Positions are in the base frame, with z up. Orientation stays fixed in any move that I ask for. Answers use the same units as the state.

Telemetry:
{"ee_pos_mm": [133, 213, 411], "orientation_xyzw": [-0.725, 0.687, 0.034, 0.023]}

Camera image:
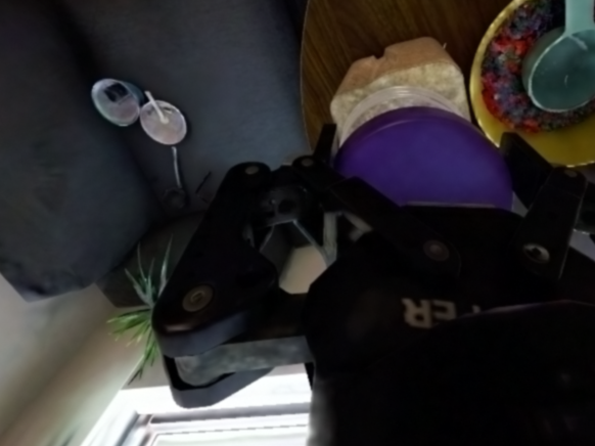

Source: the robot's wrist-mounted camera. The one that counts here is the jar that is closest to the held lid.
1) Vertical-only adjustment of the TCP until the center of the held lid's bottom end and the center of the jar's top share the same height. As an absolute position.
[133, 213, 375]
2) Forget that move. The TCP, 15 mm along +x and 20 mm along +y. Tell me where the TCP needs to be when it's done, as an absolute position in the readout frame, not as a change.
[148, 233, 411]
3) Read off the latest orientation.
[-0.725, 0.687, 0.034, 0.023]
